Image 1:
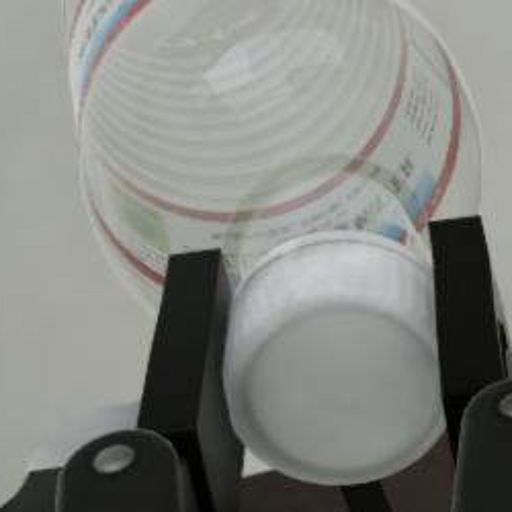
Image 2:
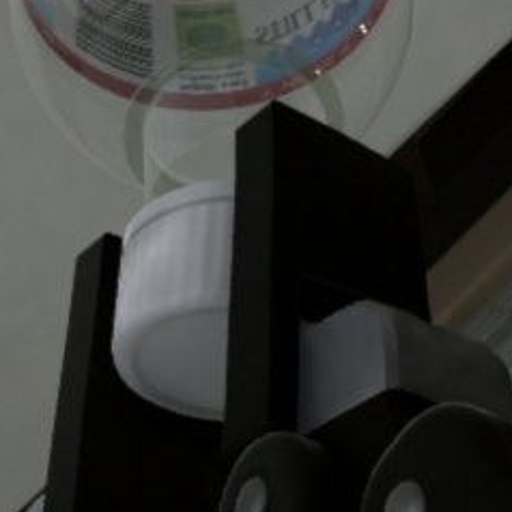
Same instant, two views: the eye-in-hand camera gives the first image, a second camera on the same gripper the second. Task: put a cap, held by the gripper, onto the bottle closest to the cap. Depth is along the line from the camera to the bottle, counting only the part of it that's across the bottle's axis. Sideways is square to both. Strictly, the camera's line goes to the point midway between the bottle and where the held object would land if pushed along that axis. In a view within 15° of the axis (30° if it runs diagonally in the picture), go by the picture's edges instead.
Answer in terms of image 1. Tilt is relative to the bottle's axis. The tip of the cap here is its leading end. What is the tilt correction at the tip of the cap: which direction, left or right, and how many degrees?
Left, 12.9°
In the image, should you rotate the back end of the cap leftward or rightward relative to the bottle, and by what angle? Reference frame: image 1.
Rightward, 12.9°
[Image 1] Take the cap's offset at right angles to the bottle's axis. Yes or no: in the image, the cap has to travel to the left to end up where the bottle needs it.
No
